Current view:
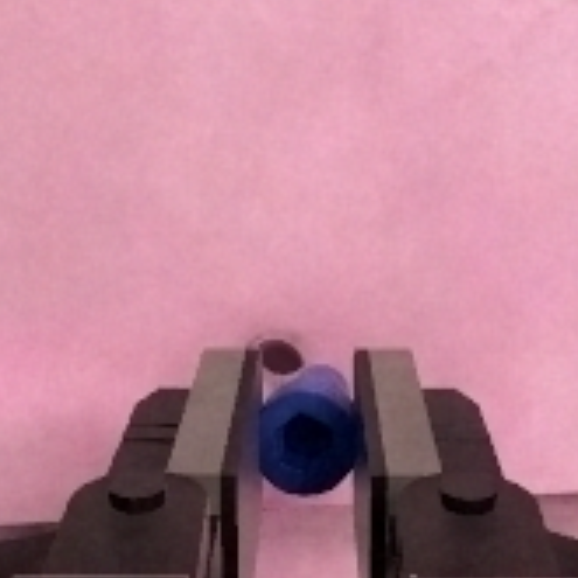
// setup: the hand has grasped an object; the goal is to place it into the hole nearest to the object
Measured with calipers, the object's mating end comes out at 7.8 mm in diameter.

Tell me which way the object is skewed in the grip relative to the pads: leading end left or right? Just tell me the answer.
Right
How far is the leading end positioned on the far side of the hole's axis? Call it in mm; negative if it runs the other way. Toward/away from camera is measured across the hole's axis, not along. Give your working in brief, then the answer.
Leading end at (321, 392), hole at (274, 368)
Gap along the axis ≈ 14.9 mm
Pushed straight in, it lands at (327, 364)
Its miss has a component of 20.1 px closer to the camera
Scale that way ≈ 6.64 px/mm
Offset = 20.1 / 6.64 = 3.0 mm
So: -3.0
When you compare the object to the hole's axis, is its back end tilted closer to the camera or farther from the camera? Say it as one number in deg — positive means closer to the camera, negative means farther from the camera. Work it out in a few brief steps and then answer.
If it were straight, the object would be seen about 16° from end-on
It's seen about 13° from end-on
Its back end leans 16 - 13 = 3° closer to the camera, so its leading end points farther from the camera
So: 3
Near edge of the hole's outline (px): (283, 342)
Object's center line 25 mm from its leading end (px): (305, 440)
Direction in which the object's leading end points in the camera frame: [0.09, -0.05, 0.99]
